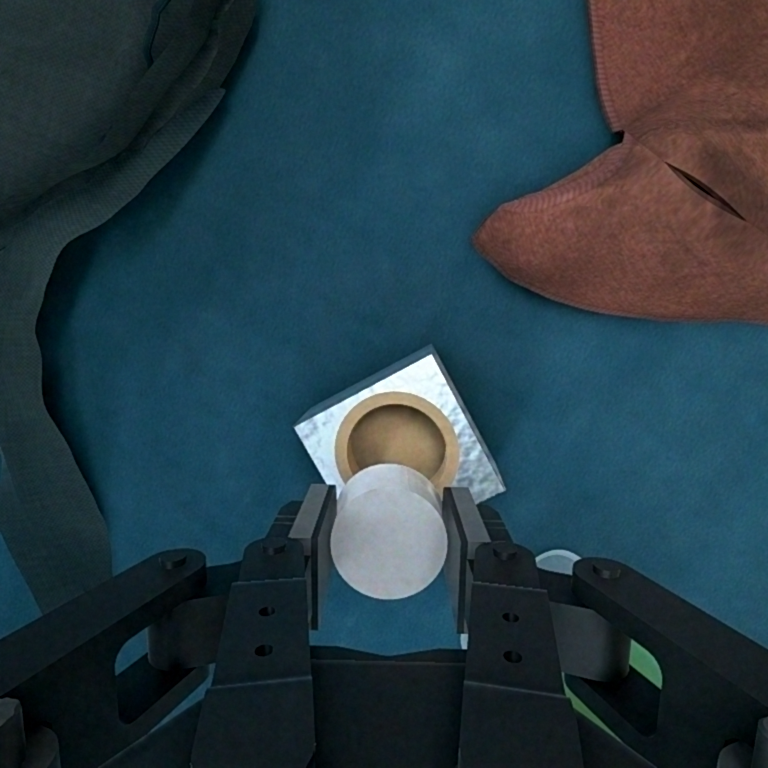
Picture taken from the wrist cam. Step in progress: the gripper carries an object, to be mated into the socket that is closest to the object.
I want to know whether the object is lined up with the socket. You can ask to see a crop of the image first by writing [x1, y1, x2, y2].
[280, 340, 610, 670]
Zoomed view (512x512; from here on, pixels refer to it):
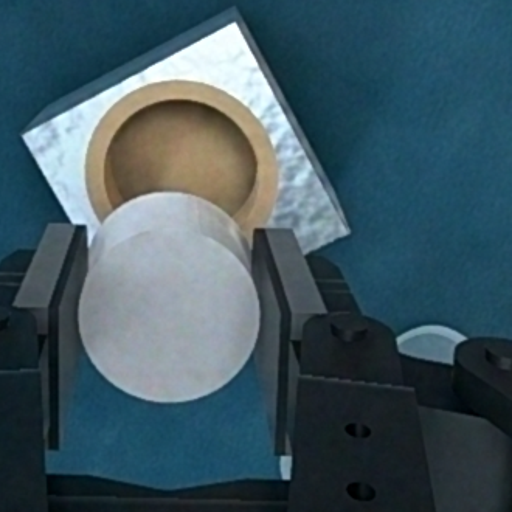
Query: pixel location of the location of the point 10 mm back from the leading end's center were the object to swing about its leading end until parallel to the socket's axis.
[166, 300]
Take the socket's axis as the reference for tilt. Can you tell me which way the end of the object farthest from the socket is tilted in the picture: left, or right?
Right
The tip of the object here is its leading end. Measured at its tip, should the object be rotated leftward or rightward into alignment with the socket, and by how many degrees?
Rightward, 2°
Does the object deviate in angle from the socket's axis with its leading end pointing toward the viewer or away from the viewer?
away
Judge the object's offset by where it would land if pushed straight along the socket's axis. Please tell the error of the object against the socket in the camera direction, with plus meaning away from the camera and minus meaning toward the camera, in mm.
+12 mm
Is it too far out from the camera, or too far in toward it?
Too far out from the camera, 12 mm.
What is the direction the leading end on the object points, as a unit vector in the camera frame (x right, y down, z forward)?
[0.02, -0.11, 0.99]
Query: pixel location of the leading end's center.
[170, 277]
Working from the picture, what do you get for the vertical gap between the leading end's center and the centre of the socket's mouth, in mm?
24
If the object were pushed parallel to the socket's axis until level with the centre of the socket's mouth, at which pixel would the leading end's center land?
[177, 232]
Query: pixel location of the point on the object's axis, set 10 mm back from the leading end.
[169, 297]
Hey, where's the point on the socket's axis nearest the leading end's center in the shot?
[173, 214]
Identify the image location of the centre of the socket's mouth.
[180, 176]
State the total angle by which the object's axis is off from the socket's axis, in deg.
5
